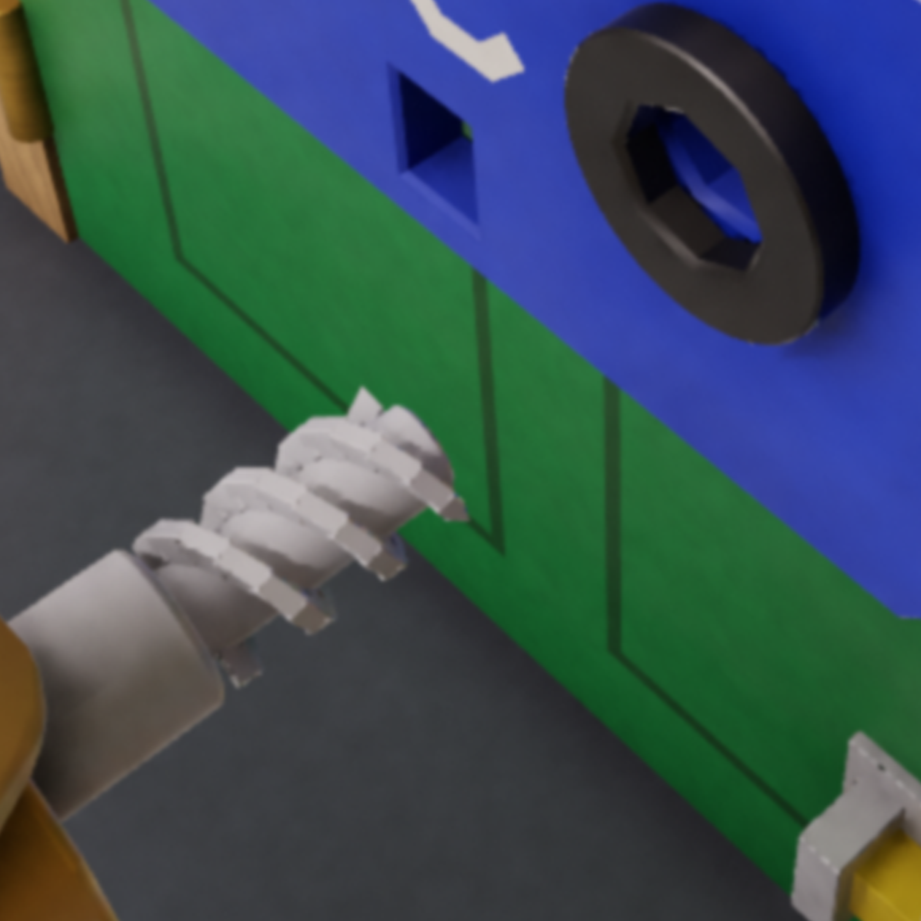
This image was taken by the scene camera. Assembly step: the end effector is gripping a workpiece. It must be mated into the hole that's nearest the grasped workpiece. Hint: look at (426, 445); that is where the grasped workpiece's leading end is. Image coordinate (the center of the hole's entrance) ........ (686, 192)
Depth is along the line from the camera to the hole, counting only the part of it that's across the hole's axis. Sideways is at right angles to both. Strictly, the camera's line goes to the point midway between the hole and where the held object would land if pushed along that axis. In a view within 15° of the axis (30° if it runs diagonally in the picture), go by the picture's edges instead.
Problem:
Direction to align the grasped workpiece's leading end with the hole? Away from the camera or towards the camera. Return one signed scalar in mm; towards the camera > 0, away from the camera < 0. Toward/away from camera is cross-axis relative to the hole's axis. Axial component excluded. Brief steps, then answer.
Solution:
Leading end at (426, 445), hole at (686, 192)
Gap along the axis ≈ 24.2 mm
Pushed straight in, it lands at (716, 232)
Its miss has a component of 1.2 px towards the camera
Scale that way ≈ 7.46 px/mm
Offset = 1.2 / 7.46 = 0.2 mm
=> -0.2

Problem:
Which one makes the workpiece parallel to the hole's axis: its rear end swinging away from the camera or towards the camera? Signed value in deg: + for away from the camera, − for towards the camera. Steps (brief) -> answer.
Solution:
If it were straight, the workpiece would be seen about 70° from end-on
It's seen about 75° from end-on
Its rear end leans 75 - 70 = 5° away from the camera, so its leading end points towards the camera
=> -5

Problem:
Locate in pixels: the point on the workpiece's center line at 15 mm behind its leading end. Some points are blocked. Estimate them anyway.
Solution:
(206, 600)

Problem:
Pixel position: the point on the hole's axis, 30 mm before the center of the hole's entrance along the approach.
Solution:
(312, 457)

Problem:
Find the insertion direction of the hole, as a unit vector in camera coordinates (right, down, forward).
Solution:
[0.68, -0.48, 0.56]

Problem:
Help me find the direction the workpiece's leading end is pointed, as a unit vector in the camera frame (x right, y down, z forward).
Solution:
[0.72, -0.49, 0.48]
